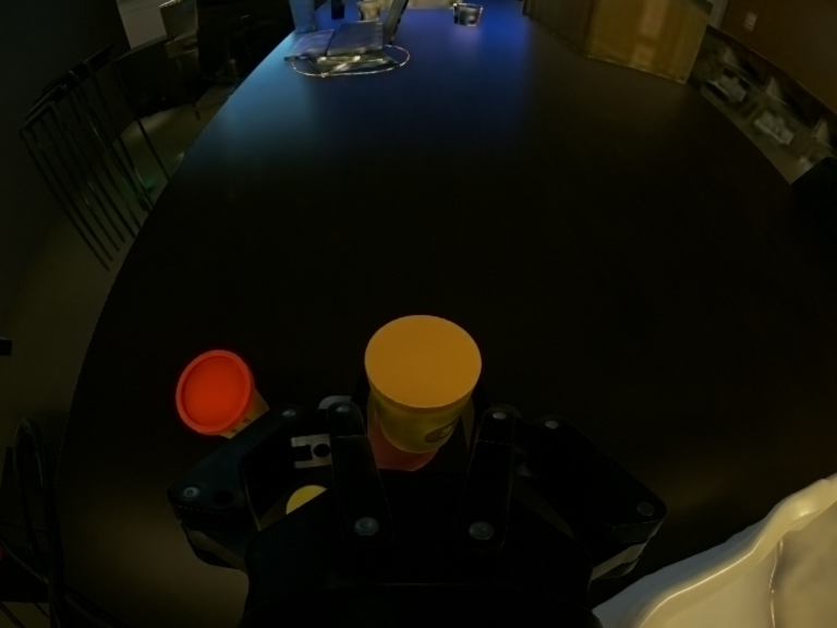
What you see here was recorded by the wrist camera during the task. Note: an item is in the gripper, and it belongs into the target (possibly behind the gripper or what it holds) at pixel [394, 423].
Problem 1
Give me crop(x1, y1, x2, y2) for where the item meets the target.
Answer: crop(280, 330, 500, 550)
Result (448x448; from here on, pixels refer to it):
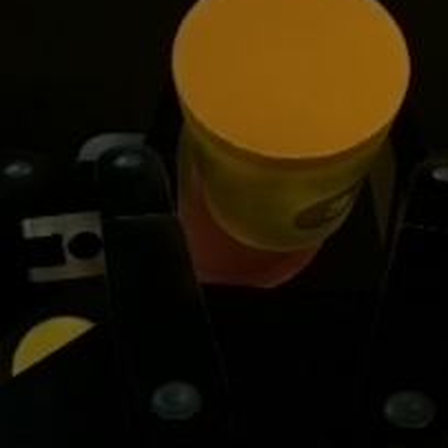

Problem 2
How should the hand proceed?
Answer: Swing the item's back end 3 deg to the left and 12 deg toward the viewer, pivoting on its bottom. Shift the item 1.18 cm to the left and 0.28 cm away from the viewer. Then push it straight in.

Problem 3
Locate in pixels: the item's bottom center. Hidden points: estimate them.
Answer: [279, 182]

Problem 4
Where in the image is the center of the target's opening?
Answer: [233, 190]

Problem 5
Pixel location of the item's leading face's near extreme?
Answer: [286, 252]

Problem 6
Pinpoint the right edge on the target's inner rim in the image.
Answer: [319, 183]

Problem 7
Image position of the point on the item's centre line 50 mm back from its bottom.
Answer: [291, 60]

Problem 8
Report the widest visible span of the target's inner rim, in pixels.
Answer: 171 px

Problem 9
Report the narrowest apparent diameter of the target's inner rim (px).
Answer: 162 px

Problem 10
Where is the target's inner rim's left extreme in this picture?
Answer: [147, 194]

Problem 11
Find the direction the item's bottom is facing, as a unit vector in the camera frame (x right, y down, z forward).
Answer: [-0.05, 0.70, 0.71]

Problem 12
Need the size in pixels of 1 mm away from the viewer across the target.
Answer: 3.6

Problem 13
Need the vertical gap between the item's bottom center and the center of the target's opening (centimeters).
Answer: 1.37 cm

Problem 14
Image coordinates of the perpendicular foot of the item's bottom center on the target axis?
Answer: [231, 175]

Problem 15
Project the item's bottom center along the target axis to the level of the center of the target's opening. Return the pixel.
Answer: [278, 197]
